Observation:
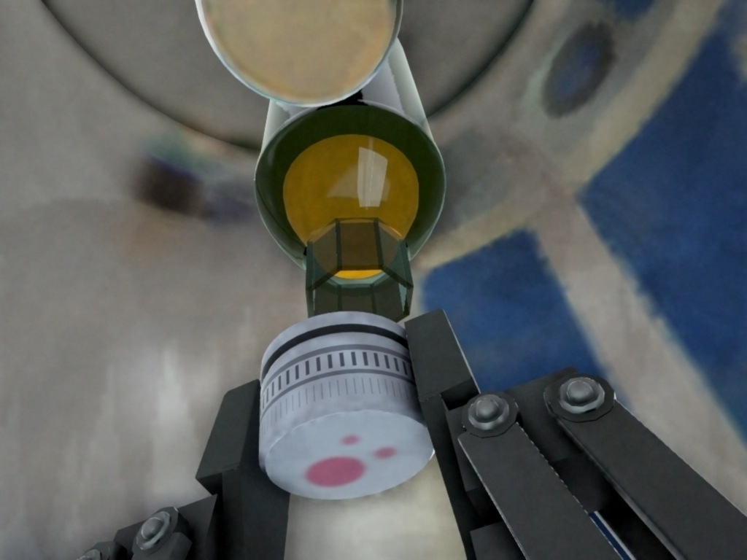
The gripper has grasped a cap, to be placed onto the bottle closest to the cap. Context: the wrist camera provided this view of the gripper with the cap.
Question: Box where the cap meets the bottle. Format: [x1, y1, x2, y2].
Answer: [180, 190, 530, 540]
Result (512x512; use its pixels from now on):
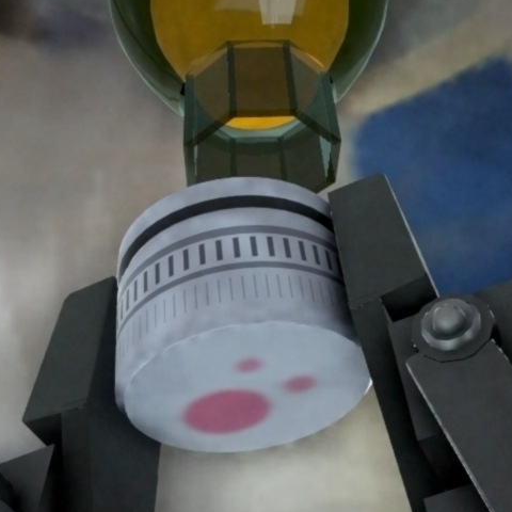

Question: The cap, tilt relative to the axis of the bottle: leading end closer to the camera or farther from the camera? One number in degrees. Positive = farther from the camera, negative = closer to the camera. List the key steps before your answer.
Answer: Leading end at (235, 258)
10 mm back along its center line: (242, 326)
If it were straight, that would be at (237, 330)
The difference has a component of 3.8 px closer to the camera
At about 4.15 px/mm, that's 3.8 / 4.15 = 0.9 mm
Its tail end leans asin(0.9 / 10) = 5° that way, so its leading end points farther from the camera
Answer: 5

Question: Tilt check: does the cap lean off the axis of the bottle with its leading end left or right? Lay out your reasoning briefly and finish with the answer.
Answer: Leading end at (235, 258)
10 mm back along its center line: (242, 326)
If it were straight, that would be at (237, 330)
The difference has a component of 6.1 px right
At about 8.57 px/mm, that's 6.1 / 8.57 = 0.7 mm
Its tail end leans asin(0.7 / 10) = 4° that way, so its leading end points left
Answer: left

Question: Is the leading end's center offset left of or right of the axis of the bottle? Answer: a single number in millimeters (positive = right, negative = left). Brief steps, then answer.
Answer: Leading end at (235, 258), bottle at (262, 165)
Gap along the axis ≈ 15.7 mm
Pushed straight on, it lands at (232, 165)
Its miss has a component of 30.0 px left
Scale that way ≈ 6.98 px/mm
Offset = 30.0 / 6.98 = 4.3 mm
Answer: -4.3

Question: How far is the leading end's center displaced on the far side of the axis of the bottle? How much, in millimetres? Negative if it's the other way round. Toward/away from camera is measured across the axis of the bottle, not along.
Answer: -0.2

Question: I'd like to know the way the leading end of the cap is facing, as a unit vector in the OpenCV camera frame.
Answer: [-0.14, -0.65, 0.75]

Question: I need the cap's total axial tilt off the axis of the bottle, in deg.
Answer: 7°
